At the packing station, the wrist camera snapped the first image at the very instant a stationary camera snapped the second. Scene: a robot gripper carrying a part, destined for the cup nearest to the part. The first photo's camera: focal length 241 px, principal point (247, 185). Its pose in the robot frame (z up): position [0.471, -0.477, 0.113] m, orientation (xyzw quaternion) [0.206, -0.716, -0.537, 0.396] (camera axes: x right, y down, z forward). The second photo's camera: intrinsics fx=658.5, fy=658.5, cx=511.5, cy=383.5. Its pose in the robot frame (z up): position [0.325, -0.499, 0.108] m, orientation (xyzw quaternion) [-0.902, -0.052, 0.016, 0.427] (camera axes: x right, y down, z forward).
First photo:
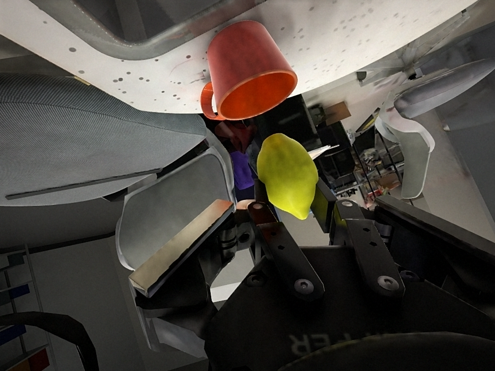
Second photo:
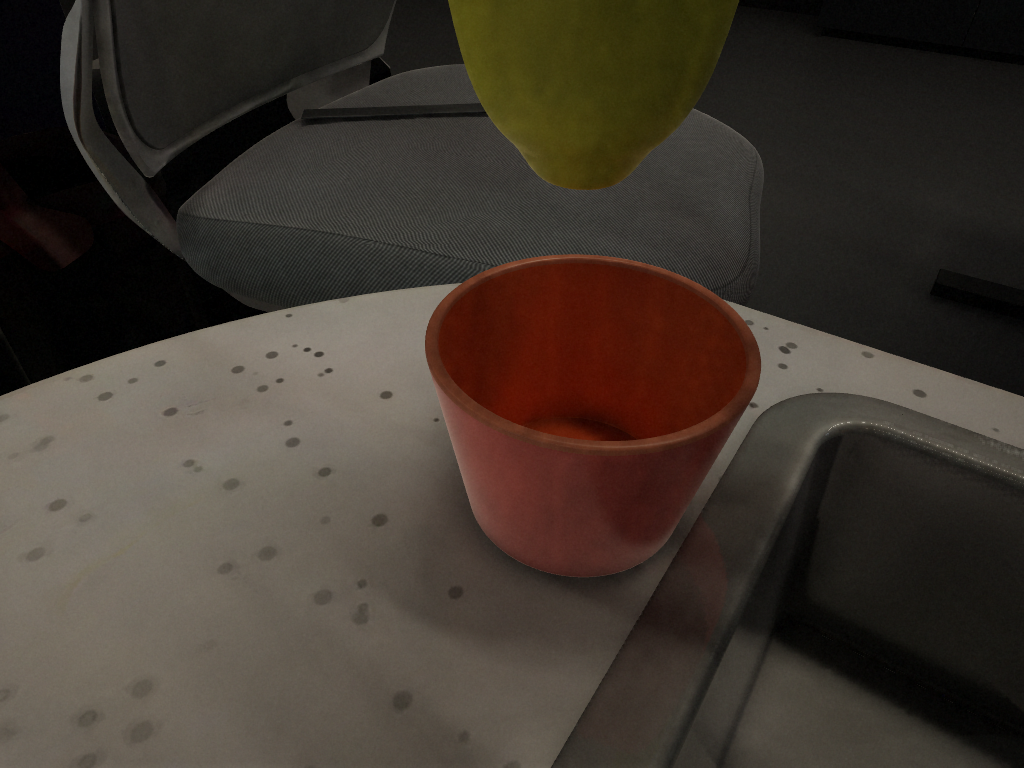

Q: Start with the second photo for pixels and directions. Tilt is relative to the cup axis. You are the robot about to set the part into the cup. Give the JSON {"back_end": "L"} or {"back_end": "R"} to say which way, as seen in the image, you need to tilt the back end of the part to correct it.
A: {"back_end": "R"}
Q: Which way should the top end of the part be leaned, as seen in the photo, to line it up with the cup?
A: Right
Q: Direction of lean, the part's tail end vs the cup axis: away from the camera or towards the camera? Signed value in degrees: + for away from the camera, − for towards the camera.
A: 3
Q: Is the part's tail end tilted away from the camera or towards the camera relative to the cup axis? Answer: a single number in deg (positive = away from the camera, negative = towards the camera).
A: 3
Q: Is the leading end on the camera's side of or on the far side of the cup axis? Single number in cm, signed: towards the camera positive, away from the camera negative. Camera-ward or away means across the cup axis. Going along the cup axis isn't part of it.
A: -0.2
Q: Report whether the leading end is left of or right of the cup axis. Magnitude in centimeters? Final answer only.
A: 0.4 cm left
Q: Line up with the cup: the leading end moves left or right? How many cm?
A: 0.4 cm right
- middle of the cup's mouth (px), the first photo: (257, 99)
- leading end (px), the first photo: (272, 135)
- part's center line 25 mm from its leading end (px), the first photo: (284, 169)
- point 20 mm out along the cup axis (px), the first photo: (268, 125)
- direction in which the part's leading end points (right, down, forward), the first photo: [-0.34, -0.94, 0.04]
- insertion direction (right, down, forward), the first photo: [-0.35, -0.93, 0.11]
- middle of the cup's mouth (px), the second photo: (590, 332)
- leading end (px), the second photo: (583, 183)
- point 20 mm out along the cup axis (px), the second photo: (602, 227)
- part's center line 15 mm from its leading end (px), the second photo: (586, 76)
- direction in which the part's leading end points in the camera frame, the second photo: [0.03, 0.80, 0.59]
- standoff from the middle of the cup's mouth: 2.6 cm
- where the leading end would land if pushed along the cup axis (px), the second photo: (570, 325)
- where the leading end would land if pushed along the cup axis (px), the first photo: (258, 101)
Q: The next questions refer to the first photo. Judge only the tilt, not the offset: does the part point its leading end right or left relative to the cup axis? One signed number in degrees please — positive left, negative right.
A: -1
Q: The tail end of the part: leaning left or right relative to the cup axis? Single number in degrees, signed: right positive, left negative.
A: -1
